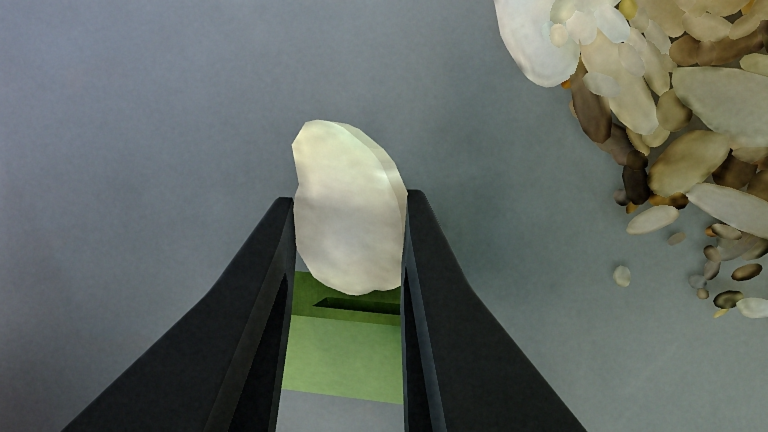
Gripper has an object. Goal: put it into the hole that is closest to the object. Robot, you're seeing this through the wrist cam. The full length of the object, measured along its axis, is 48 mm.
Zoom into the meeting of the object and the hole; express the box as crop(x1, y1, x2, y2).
crop(230, 50, 570, 390)
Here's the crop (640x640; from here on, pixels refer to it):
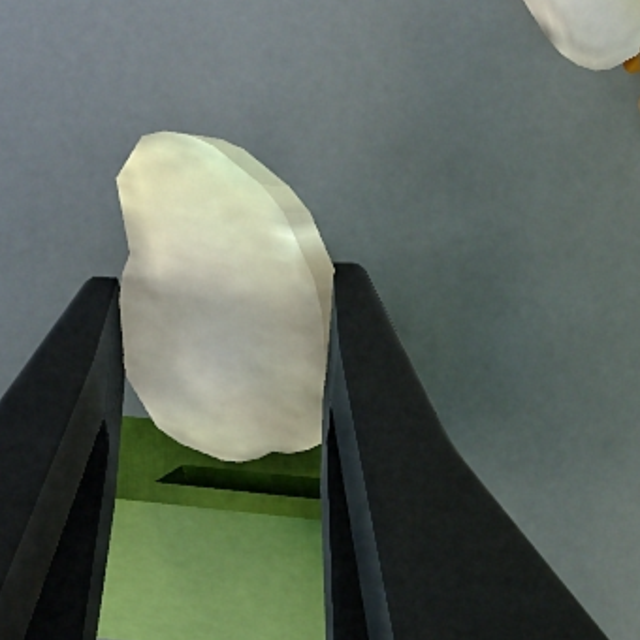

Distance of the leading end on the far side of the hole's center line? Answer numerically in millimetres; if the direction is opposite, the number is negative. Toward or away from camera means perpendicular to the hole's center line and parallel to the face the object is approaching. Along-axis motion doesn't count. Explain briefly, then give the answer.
Leading end at (245, 457), hole at (263, 483)
Gap along the axis ≈ 1.7 mm
Pushed straight in, it lands at (247, 466)
Its miss has a component of 18.8 px away from the camera
Scale that way ≈ 6.41 px/mm
Offset = 18.8 / 6.41 = 2.9 mm
Answer: +2.9

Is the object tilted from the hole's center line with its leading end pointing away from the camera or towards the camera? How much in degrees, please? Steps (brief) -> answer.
If it were straight, the object would be seen about 40° from end-on
It's seen about 39° from end-on
Its rear end leans 40 - 39 = 1° towards the camera, so its leading end points away from the camera
Answer: away, 1 degree

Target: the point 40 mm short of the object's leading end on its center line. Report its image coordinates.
(205, 197)

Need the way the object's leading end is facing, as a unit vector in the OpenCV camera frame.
[0.07, 0.72, 0.69]

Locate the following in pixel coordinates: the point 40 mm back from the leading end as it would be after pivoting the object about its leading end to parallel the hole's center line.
(204, 193)

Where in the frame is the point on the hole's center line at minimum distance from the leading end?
(261, 474)
